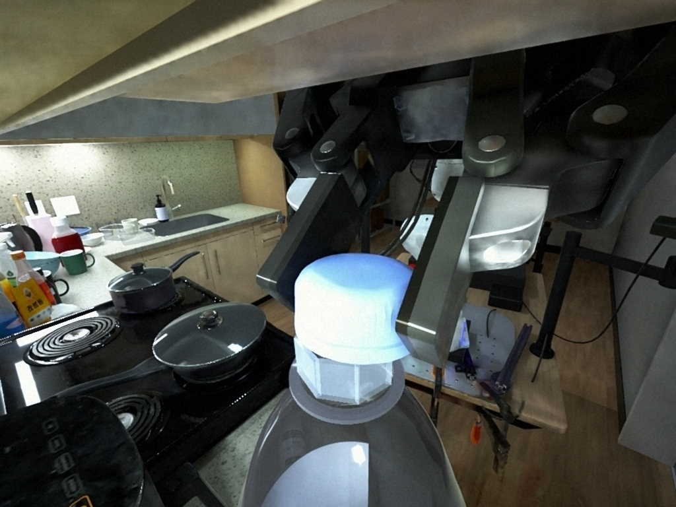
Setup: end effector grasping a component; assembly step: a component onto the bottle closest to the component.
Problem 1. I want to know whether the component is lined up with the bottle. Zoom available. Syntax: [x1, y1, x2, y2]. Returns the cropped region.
[280, 210, 520, 450]
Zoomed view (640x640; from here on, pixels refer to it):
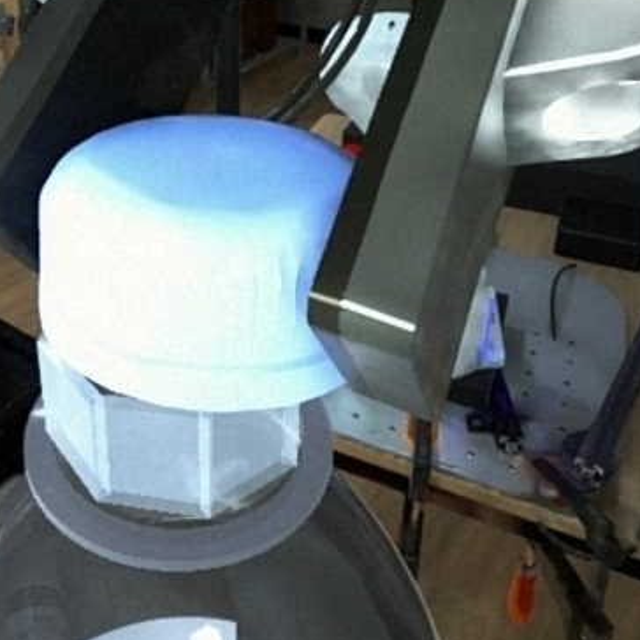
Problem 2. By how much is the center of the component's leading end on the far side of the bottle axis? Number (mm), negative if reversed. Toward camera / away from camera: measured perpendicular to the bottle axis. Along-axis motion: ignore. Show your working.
Bottom at (209, 302), bottle at (174, 322)
Gap along the axis ≈ 3.1 mm
Pushed straight on, it lands at (209, 329)
Its miss has a component of 7.3 px towards the camera
Scale that way ≈ 6.26 px/mm
Offset = 7.3 / 6.26 = 1.2 mm
Final answer: -1.2
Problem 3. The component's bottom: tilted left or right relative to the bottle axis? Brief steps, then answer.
Bottom at (209, 302)
10 mm back along its center line: (213, 207)
If it were straight, that would be at (208, 210)
The difference has a component of 5.7 px right
At about 10.91 px/mm, that's 5.7 / 10.91 = 0.5 mm
Its upper end leans asin(0.5 / 10) = 3° that way, so its bottom points left
Final answer: left
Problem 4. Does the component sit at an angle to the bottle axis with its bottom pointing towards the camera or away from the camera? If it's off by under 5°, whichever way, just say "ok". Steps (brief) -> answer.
If it were straight, the component would be seen about 55° from end-on
It's seen about 58° from end-on
Its upper end leans 58 - 55 = 3° away from the camera, so its bottom points towards the camera
Final answer: ok
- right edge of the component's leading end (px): (377, 308)
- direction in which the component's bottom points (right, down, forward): [-0.02, 0.95, 0.32]
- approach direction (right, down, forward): [0.03, 0.93, 0.37]
